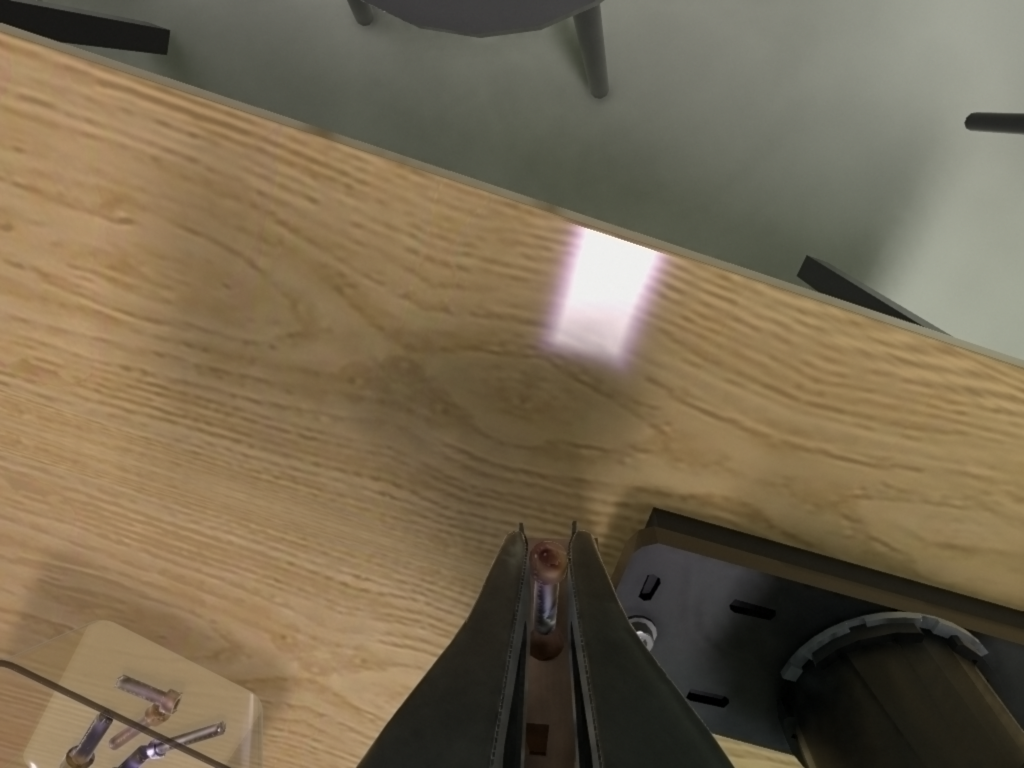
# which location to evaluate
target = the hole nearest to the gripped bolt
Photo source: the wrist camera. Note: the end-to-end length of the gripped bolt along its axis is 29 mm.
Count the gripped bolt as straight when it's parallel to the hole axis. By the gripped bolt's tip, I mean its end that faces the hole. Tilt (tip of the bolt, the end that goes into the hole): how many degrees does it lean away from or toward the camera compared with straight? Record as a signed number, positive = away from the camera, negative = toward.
2.4°
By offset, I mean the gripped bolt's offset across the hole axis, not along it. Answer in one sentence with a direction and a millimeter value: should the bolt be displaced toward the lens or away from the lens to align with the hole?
It should be displaced 3 mm toward the lens.
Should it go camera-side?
Yes.
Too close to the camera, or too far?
Too far.
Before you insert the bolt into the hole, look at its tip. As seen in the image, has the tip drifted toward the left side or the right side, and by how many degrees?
The left side, 9.0 degrees
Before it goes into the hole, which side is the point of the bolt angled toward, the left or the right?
It's angled toward the left.
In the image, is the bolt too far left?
No
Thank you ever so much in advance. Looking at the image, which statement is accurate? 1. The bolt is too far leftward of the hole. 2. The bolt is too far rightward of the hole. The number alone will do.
2
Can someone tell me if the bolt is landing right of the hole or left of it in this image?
It's landing right of it.
